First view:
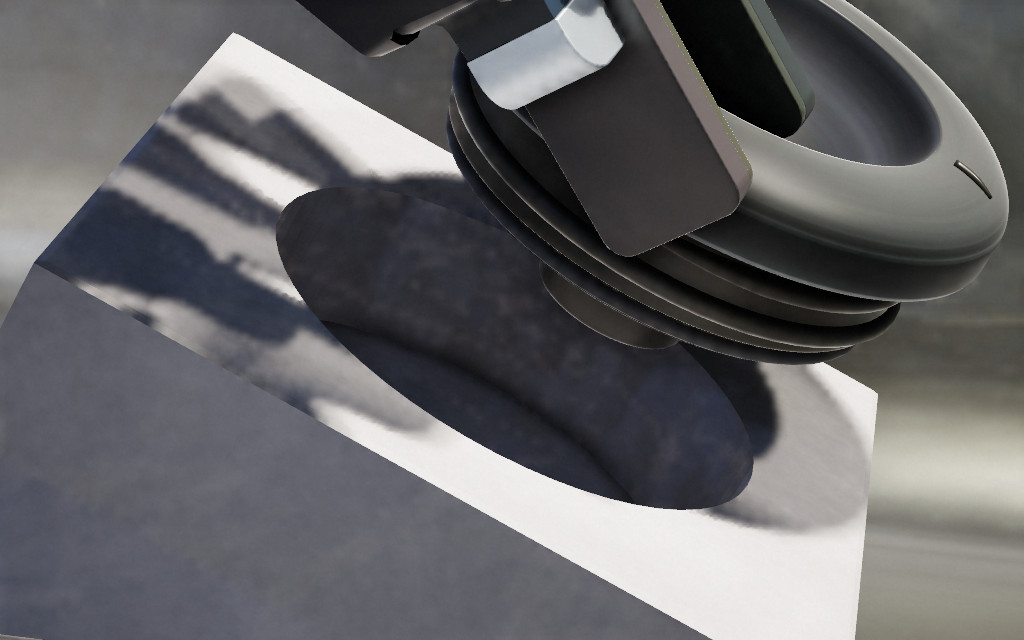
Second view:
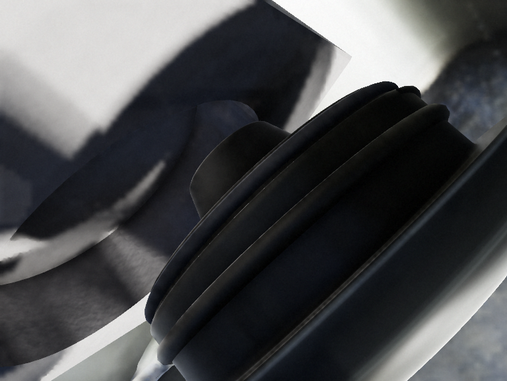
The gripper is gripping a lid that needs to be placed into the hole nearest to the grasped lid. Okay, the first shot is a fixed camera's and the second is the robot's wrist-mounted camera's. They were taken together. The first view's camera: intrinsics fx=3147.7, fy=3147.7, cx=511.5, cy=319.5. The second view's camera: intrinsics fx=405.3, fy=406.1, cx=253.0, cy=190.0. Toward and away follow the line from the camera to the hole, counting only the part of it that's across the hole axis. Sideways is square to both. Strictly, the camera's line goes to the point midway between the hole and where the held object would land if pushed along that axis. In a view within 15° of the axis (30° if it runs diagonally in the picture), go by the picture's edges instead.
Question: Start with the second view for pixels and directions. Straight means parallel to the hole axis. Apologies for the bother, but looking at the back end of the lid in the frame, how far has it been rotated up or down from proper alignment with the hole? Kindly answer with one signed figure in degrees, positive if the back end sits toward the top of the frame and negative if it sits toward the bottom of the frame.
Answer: -5°
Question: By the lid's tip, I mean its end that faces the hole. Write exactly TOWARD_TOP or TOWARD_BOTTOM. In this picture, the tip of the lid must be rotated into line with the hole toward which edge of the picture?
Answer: TOWARD_BOTTOM
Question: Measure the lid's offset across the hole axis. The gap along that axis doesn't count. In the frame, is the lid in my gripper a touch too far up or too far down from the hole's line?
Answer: up
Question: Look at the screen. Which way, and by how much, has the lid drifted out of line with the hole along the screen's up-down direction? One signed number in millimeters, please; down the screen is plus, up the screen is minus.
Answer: -26.2 mm
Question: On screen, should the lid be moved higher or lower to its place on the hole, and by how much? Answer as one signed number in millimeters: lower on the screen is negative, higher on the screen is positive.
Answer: -26.2 mm
